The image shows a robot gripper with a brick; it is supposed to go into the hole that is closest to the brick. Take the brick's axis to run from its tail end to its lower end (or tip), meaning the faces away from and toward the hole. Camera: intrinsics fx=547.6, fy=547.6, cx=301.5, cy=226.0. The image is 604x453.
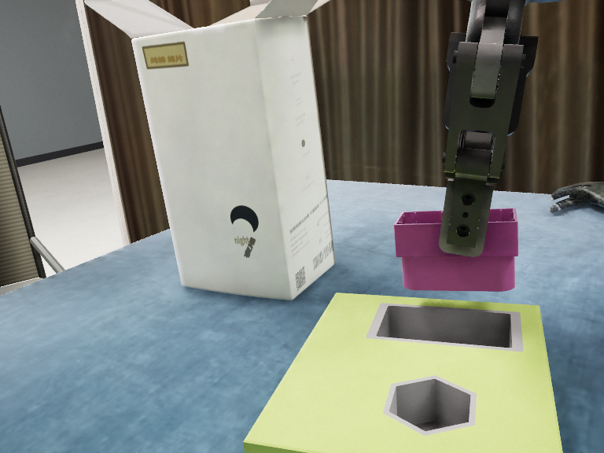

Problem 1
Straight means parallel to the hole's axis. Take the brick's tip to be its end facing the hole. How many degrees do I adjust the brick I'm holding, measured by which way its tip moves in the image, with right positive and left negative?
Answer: -2.3°
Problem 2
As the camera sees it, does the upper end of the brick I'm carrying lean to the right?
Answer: No
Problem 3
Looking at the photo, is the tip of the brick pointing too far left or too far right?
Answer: It's pointing too far right.
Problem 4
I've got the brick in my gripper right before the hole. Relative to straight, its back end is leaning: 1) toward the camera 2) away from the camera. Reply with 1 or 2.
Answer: 2
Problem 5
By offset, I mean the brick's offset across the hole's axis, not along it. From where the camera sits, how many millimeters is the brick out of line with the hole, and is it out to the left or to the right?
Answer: 7.3 mm, to the right
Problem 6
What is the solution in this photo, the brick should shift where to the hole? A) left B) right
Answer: A
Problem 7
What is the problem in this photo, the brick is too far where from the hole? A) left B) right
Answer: B
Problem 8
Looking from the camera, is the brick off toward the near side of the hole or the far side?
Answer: Far side
